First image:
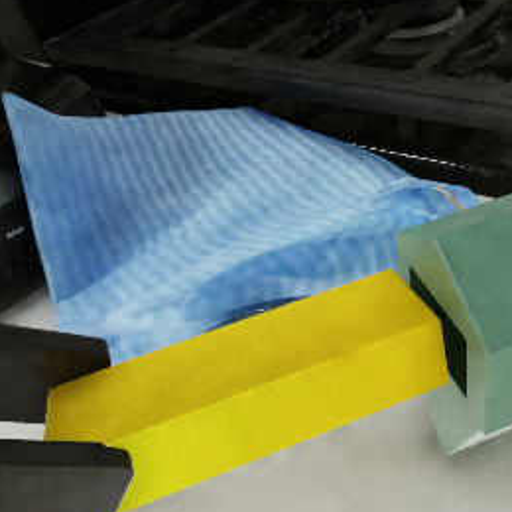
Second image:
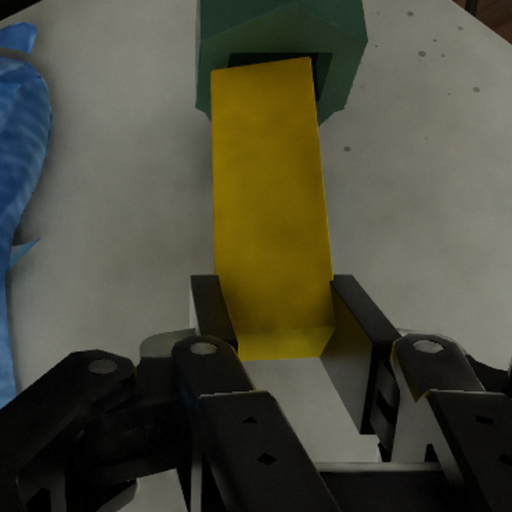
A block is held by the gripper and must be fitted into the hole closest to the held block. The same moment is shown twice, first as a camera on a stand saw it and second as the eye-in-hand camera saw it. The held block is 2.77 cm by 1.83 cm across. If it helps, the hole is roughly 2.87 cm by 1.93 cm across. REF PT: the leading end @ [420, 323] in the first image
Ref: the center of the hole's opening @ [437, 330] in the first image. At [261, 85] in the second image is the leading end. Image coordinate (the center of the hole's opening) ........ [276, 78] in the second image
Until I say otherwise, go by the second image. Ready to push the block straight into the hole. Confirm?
Not yet. Roll the block 11 degrees clockwise, as seen from its rear end. Shift the block 4 mm to the right. Then slide it straight in.
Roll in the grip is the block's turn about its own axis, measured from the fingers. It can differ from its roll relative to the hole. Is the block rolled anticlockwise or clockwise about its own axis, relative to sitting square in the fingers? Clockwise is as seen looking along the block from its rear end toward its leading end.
Anticlockwise
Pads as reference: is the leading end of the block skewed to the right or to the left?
Right
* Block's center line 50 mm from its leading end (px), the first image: [215, 399]
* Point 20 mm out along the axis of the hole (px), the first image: [357, 359]
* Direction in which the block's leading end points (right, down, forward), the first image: [0.92, -0.34, 0.20]
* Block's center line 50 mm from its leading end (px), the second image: [270, 229]
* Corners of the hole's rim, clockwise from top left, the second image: [229, 52], [333, 52], [319, 101], [223, 101]
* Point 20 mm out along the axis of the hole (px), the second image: [279, 131]
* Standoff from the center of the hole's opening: 2 mm
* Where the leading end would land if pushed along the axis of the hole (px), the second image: [261, 79]
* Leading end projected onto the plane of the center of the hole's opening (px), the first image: [429, 319]
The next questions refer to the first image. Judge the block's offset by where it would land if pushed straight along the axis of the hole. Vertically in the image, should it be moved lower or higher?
Lower
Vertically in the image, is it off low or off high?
High
